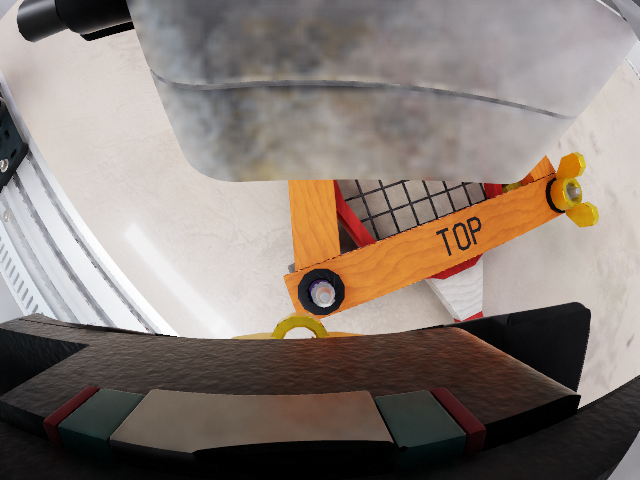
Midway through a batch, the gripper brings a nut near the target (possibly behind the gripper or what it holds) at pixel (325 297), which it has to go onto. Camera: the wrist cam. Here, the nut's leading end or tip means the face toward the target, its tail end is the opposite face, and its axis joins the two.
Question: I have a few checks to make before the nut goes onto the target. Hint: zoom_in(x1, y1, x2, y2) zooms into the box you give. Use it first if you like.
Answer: zoom_in(240, 260, 360, 380)
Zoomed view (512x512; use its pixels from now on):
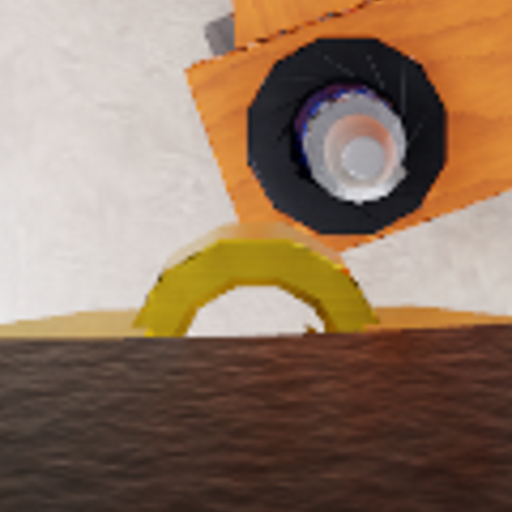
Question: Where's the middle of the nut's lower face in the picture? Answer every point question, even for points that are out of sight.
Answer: (256, 334)
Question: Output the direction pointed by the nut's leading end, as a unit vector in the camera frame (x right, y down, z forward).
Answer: [-0.07, 0.13, 0.99]
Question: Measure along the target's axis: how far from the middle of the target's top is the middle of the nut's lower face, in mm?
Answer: Hard to tell from nearly end-on: probably 19 to 35 mm. A side view would help.
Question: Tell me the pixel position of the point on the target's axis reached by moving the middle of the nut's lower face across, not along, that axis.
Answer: (380, 184)
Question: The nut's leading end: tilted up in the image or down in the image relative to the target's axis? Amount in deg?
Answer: Can't tell exactly from this view: probably between 26 deg up and 10 deg down. I'd look again from closer, or from another side.
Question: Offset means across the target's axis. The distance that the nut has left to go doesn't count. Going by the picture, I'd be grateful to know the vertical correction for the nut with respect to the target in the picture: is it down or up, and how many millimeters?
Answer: Up, 15 mm
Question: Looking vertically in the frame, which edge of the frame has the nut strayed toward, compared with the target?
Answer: The bottom edge
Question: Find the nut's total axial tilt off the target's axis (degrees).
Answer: 4 deg
